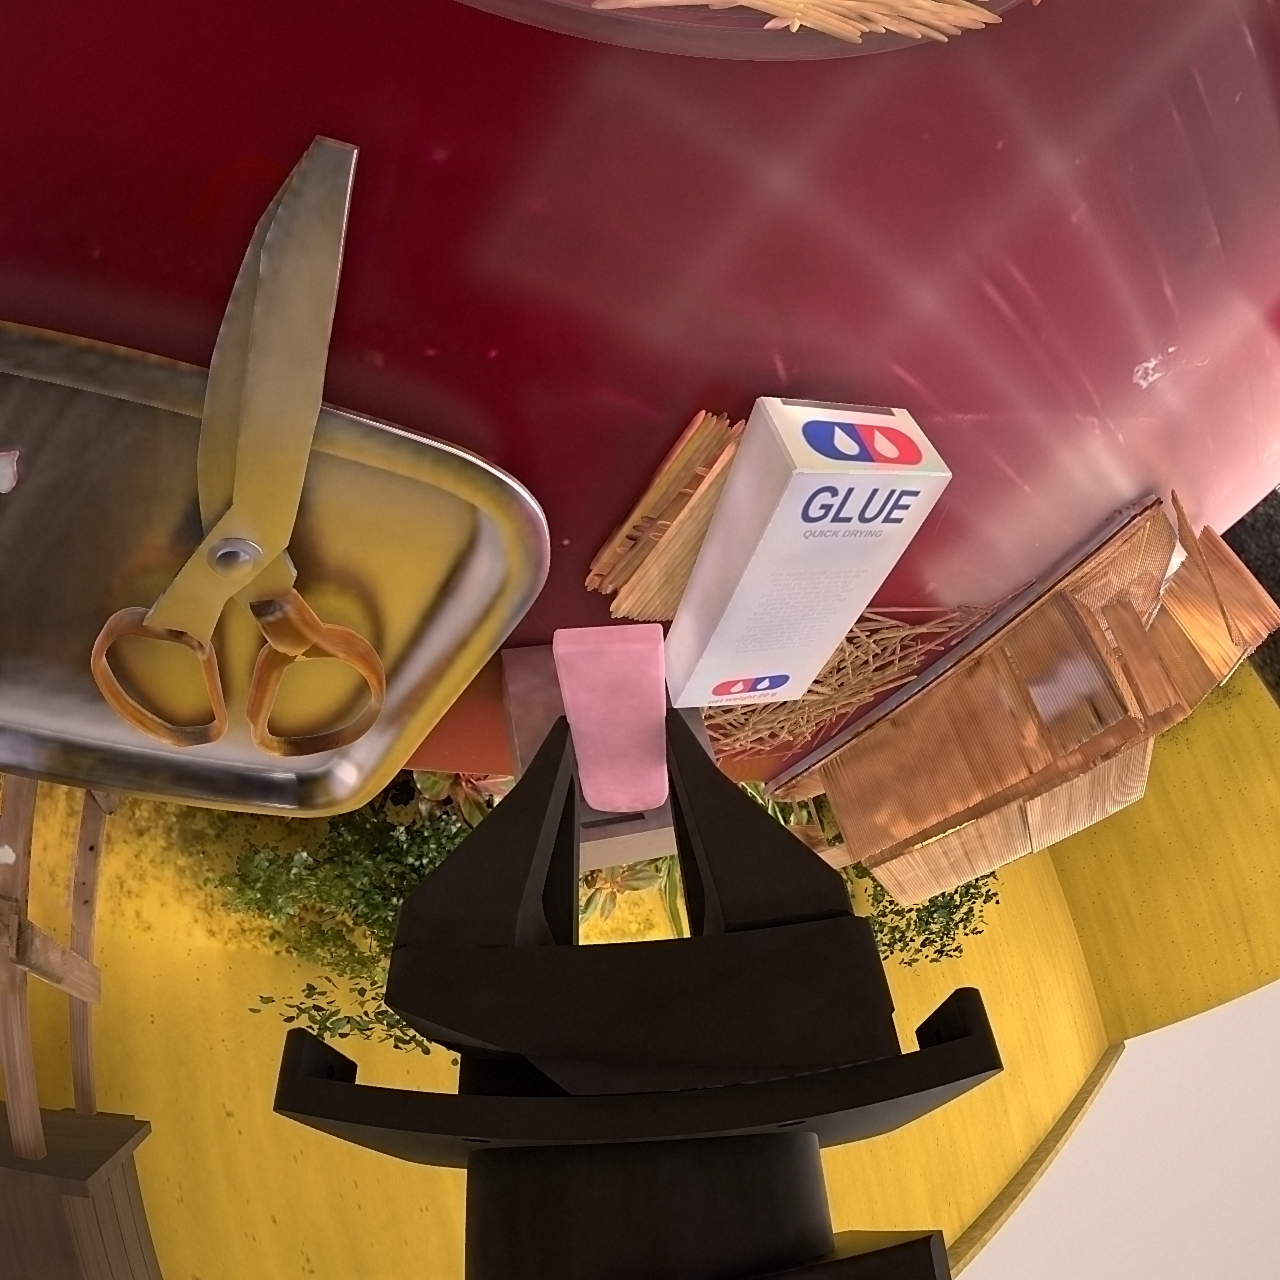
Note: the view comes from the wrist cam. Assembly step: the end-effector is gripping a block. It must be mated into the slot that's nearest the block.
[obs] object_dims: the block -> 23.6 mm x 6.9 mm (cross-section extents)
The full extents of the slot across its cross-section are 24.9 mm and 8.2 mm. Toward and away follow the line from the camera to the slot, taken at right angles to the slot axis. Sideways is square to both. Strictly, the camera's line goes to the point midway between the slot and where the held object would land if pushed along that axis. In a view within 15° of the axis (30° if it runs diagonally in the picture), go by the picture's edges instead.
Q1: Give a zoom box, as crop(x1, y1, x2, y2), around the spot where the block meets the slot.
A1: crop(530, 610, 810, 890)
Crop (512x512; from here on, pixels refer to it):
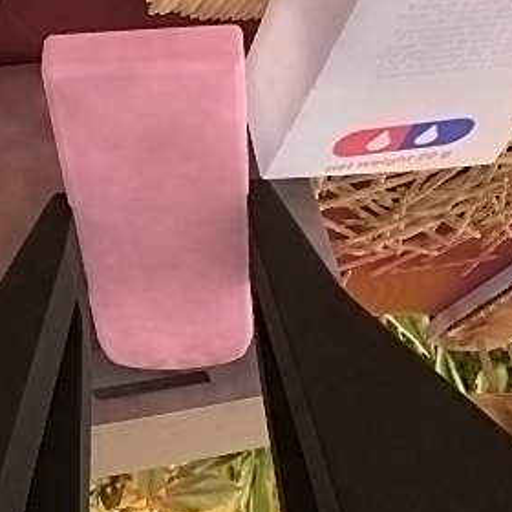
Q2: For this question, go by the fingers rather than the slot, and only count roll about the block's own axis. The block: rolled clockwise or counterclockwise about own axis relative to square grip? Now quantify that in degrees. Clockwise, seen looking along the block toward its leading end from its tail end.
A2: clockwise, 1.7°
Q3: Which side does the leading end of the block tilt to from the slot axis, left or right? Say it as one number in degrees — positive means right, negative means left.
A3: 16.8
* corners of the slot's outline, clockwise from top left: [82, 353], [230, 329], [242, 375], [93, 401]
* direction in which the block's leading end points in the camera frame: [0.05, 0.73, 0.68]
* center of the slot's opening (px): [163, 365]
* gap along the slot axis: 0.0042 m
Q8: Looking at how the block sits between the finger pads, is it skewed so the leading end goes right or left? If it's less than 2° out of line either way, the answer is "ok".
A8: ok
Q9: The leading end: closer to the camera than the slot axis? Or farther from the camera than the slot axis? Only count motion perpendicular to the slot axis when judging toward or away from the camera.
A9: farther
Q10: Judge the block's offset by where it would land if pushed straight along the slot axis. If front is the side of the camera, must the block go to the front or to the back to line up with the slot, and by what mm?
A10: To the front, 1.3 mm.
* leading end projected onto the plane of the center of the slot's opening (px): [174, 362]
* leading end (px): [178, 354]
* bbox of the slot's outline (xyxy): [82, 329, 242, 401]
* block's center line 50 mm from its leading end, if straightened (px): [244, 219]
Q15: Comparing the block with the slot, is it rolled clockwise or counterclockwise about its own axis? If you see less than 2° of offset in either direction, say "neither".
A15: clockwise
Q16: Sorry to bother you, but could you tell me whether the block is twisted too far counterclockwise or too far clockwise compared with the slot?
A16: Clockwise
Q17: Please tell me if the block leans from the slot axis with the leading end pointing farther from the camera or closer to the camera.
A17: closer
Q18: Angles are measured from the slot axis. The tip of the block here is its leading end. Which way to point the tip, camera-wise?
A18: Away from the camera.
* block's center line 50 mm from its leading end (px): [152, 141]
